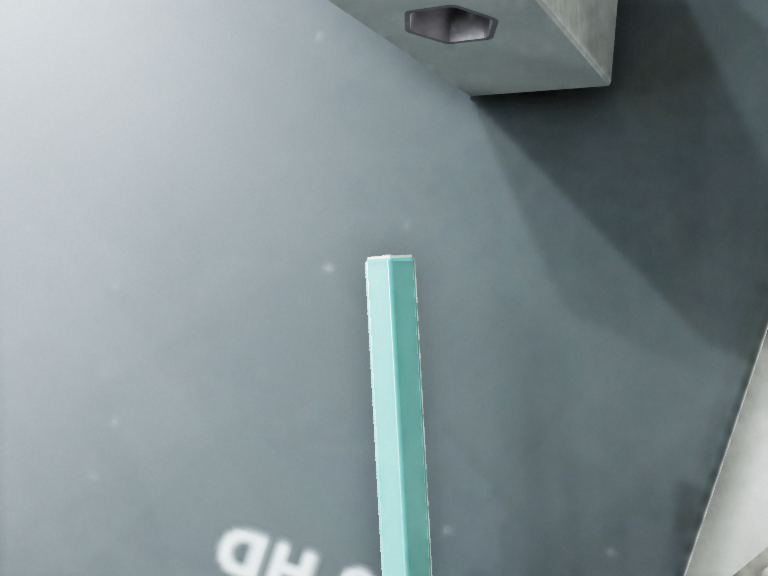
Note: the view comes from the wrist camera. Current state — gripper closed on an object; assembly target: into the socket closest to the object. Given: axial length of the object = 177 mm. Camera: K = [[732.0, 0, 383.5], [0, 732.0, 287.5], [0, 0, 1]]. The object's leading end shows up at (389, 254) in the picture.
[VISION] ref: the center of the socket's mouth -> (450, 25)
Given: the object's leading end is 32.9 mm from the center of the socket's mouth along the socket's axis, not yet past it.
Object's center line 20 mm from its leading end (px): (397, 400)
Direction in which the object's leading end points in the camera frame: [-0.05, -1.00, -0.01]
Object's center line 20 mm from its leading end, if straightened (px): (377, 400)
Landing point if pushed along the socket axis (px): (410, 16)
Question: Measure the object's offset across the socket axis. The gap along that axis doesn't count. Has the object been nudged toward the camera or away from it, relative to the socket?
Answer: Toward it
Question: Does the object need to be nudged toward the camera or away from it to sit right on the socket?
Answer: Away from it
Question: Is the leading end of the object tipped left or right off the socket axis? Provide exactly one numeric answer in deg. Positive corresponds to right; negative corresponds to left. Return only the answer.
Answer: -8
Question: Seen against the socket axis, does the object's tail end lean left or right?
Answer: Right
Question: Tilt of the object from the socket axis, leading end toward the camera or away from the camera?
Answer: Toward
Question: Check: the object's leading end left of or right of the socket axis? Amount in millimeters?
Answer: Left, 6 mm
